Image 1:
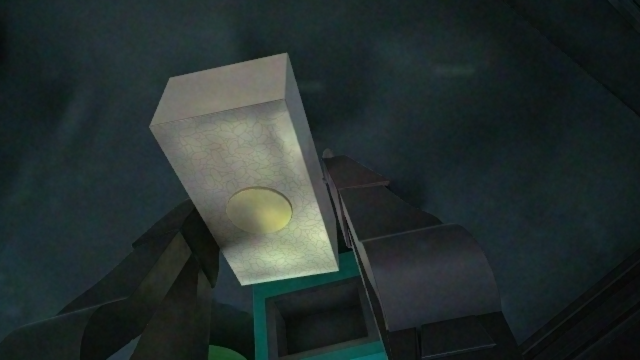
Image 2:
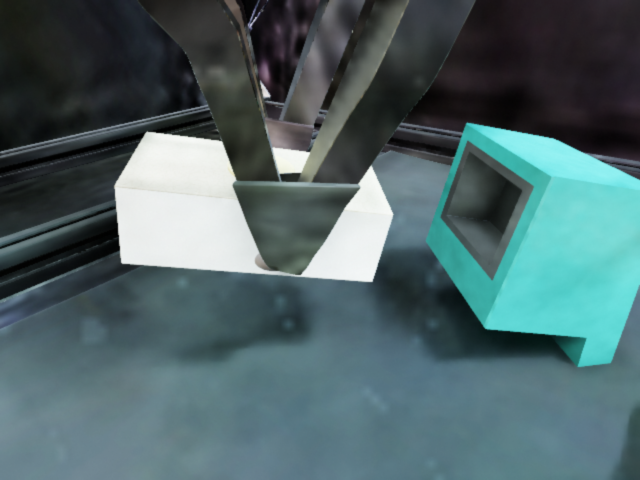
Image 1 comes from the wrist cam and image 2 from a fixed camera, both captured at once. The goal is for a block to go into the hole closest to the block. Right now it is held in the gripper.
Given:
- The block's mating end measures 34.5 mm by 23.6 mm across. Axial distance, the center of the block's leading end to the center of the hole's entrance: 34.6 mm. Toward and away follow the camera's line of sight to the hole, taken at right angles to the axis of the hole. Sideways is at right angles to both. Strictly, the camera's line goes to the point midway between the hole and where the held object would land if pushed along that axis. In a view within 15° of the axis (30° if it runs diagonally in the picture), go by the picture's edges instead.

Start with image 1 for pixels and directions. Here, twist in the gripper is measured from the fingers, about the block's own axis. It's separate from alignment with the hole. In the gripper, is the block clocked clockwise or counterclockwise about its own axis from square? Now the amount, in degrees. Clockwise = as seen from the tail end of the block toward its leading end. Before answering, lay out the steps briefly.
Across its leading end, its midline runs from x=244, y=258 to x=337, y=243
Square in the fingers, that would run from x=244, y=261 to x=337, y=240
So it's rolled about 5° clockwise
So: clockwise, 5 degrees
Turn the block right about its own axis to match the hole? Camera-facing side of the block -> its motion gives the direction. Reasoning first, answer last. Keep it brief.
Across its leading end, its midline runs from x=244, y=258 to x=337, y=243
Matched to the hole, that would run from x=244, y=262 to x=337, y=239
So it's rolled about 6° left
So: yes
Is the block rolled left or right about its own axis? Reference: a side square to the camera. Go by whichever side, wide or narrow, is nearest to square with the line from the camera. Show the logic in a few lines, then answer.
Across its leading end, its midline runs from x=244, y=258 to x=337, y=243
Square to the camera, that would run from x=245, y=270 to x=334, y=232
So it's rolled about 19° left
So: left
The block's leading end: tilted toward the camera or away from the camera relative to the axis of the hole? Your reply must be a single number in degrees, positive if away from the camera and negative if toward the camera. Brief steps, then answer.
Leading end at x=290, y=251
50 mm back along its center line: x=246, y=145
If it were straight, that would be at x=246, y=148
The difference has a component of 3.3 px away from the camera
At about 2.11 px/mm, that's 3.3 / 2.11 = 1.6 mm
Its tail end leans asin(1.6 / 50) = 2° that way, so its leading end points toward the camera
So: -2
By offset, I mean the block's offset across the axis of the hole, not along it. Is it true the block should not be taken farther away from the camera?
Yes
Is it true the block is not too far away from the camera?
No
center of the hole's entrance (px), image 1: x=318, y=318
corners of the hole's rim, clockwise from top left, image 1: x=274, y=301, x=355, y=281, x=368, y=336, x=278, y=357
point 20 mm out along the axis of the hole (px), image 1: x=307, y=291
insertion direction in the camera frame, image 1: [0.21, 0.69, 0.69]
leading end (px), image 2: x=370, y=217
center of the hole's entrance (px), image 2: x=478, y=204
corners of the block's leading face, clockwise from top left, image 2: x=369, y=159, x=393, y=214, x=372, y=282, x=353, y=220
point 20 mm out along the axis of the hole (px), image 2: x=420, y=196
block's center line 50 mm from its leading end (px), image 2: x=205, y=200
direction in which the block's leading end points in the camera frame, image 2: [0.98, 0.09, 0.18]
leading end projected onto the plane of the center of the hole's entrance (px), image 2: x=471, y=231
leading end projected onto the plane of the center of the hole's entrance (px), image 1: x=311, y=300
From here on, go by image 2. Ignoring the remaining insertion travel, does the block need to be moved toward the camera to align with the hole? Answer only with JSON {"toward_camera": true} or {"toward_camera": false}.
{"toward_camera": true}
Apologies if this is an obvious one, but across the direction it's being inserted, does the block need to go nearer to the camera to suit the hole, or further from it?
nearer
